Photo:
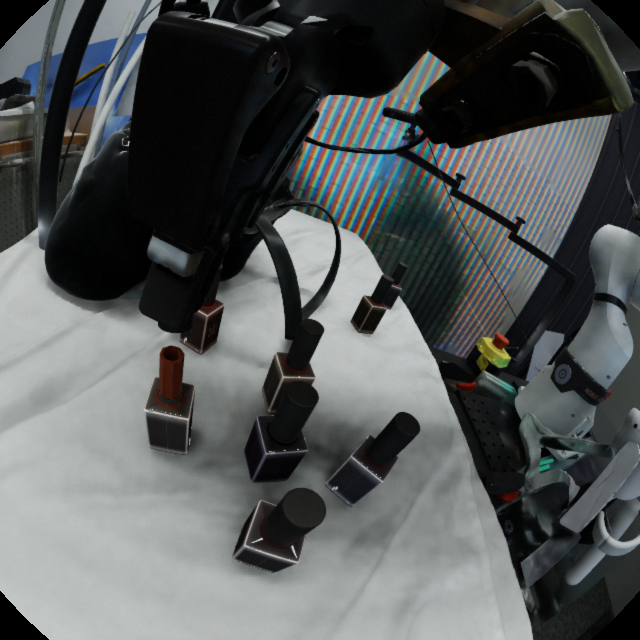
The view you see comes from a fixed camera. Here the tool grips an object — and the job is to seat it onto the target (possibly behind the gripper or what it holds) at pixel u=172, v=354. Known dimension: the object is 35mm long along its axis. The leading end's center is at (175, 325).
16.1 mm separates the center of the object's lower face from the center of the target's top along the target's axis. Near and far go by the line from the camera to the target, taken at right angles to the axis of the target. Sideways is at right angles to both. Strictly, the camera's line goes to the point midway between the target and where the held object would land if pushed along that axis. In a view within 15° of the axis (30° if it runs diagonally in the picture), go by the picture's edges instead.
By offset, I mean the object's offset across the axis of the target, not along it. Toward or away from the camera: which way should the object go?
Toward the camera
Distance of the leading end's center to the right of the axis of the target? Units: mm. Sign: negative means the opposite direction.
0.5
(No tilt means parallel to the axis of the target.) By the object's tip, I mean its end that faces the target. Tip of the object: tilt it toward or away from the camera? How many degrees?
Away, 12°
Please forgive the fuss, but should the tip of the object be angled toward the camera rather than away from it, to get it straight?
No
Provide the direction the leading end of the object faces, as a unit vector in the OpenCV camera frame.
[-0.22, 0.91, 0.35]
